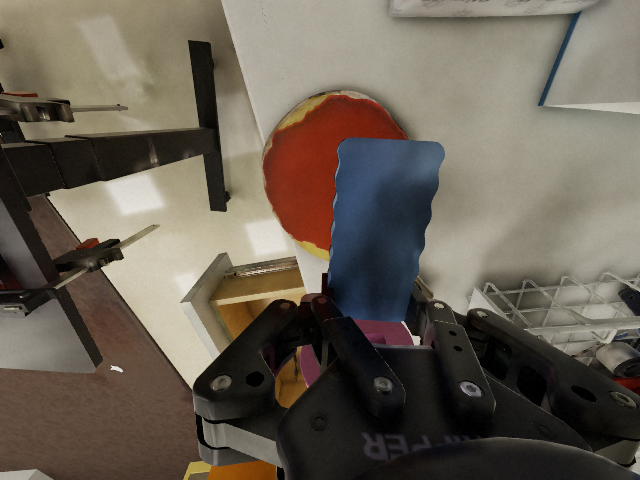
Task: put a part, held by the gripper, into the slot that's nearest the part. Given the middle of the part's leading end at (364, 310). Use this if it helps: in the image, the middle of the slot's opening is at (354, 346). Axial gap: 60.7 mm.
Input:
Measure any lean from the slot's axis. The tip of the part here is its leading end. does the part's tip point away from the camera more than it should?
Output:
no

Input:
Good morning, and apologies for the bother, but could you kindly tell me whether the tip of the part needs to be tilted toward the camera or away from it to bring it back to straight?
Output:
Away

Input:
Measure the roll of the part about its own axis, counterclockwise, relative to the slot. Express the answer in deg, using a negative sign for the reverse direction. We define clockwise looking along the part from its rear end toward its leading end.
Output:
1

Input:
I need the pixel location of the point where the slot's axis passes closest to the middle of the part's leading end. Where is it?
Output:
(340, 293)

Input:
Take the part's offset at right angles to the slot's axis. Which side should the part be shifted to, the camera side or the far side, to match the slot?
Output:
The far side, 21.8 mm.

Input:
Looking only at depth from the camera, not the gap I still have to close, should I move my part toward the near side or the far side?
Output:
Toward the far side.

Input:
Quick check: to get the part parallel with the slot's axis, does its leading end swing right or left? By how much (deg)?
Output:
17° right

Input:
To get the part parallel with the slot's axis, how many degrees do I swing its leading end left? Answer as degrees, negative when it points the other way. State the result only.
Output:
-17

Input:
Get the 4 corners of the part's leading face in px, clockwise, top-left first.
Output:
(330, 298), (394, 303), (403, 323), (329, 318)

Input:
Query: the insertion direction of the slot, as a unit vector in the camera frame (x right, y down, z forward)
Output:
[0.24, 0.87, 0.44]

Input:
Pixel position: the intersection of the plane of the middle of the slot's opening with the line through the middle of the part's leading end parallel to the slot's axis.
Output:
(375, 367)

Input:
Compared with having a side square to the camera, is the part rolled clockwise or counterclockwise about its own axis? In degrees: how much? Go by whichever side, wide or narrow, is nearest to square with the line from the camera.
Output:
12° counterclockwise

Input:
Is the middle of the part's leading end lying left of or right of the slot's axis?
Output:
Right

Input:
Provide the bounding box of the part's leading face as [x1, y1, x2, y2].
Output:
[329, 298, 403, 323]

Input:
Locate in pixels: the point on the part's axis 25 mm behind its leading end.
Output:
(368, 278)

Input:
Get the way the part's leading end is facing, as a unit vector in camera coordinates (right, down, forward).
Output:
[-0.05, 0.93, 0.36]
